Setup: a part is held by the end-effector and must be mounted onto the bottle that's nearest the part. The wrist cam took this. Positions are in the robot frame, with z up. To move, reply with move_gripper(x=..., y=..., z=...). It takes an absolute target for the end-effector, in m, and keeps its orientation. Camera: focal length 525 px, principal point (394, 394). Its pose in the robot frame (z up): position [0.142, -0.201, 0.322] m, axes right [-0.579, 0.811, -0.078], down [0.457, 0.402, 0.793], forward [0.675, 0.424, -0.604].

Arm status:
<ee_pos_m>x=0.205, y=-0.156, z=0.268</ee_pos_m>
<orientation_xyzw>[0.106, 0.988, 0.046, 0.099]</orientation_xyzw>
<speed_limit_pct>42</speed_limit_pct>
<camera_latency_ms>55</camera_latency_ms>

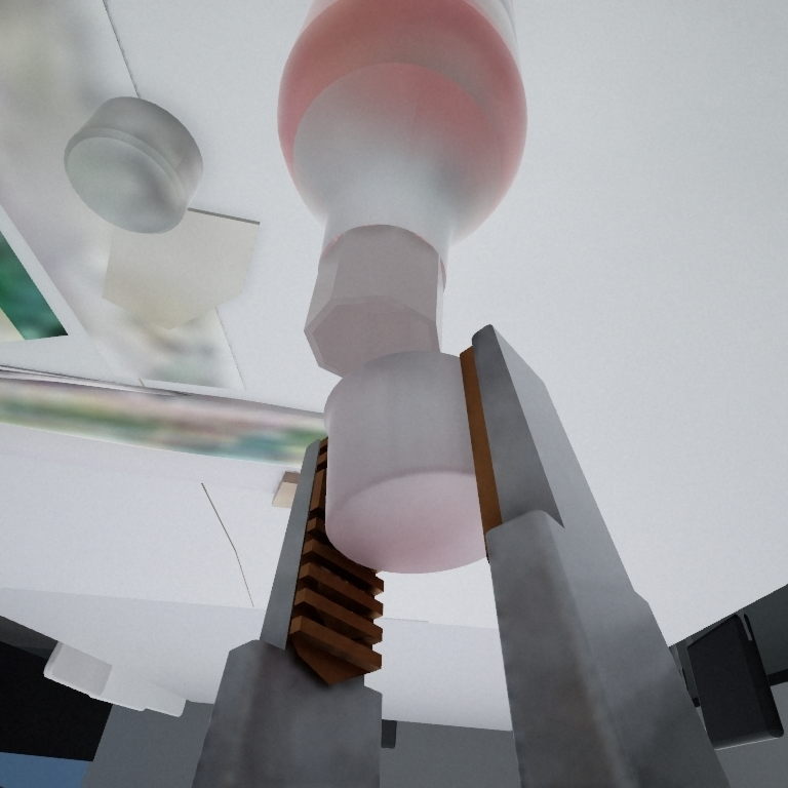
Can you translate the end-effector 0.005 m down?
move_gripper(x=0.205, y=-0.156, z=0.263)
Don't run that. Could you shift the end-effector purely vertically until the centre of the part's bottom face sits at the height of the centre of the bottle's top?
move_gripper(x=0.205, y=-0.156, z=0.260)
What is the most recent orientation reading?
[0.106, 0.988, 0.046, 0.099]
